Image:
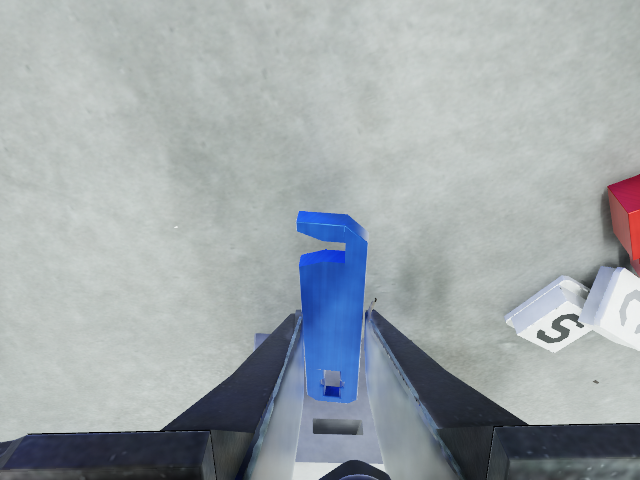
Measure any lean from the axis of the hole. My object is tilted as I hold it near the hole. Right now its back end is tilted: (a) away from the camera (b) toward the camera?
b
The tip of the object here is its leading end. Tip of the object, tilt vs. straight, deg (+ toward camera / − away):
-3°
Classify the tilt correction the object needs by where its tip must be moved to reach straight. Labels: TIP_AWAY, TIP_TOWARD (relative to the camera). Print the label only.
TIP_TOWARD
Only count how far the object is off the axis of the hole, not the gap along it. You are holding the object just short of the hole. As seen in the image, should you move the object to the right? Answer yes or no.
Yes
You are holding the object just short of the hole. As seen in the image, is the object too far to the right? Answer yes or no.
No
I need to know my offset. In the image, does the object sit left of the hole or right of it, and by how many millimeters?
Left of it, 4.2 mm
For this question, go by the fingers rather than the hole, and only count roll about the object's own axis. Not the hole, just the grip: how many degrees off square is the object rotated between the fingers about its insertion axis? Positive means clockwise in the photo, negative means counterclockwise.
8°
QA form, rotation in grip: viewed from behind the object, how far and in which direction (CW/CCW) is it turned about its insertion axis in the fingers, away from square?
8° CW
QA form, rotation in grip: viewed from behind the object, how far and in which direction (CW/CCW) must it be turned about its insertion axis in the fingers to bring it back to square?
8° CCW
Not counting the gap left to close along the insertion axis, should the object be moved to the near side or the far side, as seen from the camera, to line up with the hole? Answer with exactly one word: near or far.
far
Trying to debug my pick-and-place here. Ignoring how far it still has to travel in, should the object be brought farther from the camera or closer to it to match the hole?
Farther
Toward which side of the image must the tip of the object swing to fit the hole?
Left
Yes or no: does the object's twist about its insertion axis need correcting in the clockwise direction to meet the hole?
No
